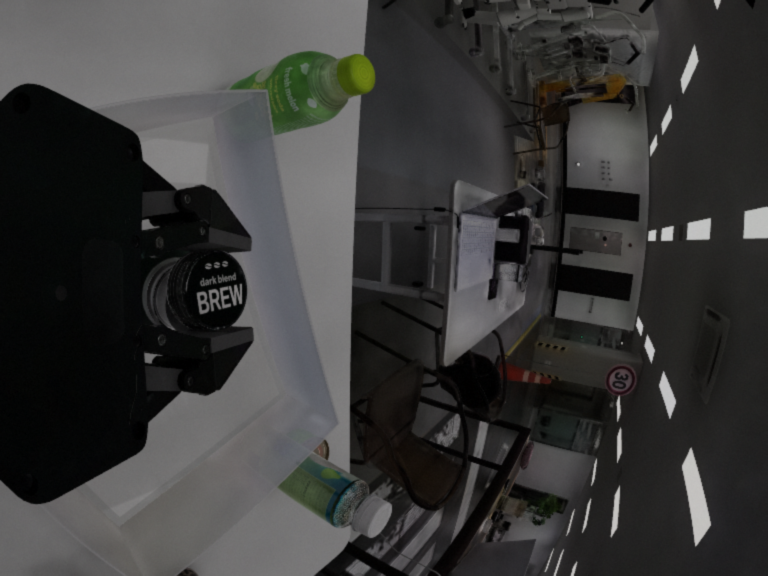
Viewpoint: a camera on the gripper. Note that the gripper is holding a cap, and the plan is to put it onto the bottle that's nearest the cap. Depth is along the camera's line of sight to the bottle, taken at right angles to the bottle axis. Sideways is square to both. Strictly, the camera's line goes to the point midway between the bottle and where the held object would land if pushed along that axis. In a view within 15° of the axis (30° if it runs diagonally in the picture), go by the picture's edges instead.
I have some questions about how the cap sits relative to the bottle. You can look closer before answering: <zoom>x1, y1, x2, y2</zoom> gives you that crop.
<zoom>110, 190, 290, 370</zoom>
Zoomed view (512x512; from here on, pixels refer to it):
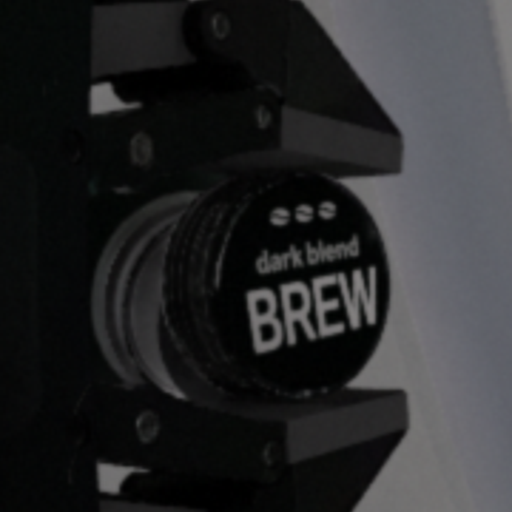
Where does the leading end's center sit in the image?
(251, 286)
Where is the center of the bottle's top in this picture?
(241, 324)
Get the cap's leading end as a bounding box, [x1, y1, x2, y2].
[157, 176, 336, 396]
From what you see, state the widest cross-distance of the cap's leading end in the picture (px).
221 px
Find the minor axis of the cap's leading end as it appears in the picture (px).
179 px
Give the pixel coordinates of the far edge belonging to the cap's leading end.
(332, 320)
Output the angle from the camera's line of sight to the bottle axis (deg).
27 degrees
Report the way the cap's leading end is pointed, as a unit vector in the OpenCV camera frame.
[-0.89, 0.02, 0.46]
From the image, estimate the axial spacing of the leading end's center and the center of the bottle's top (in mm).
7.2 mm
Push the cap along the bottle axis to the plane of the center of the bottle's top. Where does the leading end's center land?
(235, 279)
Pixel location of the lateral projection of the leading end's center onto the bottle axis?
(258, 331)
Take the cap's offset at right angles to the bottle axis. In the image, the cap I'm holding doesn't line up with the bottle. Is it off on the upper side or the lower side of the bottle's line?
upper
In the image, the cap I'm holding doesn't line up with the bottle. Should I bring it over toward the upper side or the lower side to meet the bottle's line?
lower
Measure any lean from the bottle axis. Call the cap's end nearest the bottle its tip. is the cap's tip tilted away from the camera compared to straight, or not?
no
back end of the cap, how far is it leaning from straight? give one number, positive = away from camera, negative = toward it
+3°
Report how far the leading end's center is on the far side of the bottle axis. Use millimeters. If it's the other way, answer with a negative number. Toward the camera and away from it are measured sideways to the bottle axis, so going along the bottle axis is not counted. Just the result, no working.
-4.4
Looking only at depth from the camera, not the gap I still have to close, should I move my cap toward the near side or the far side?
Toward the far side.
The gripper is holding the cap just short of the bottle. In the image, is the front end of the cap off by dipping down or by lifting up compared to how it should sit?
down
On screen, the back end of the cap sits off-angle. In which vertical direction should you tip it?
Down
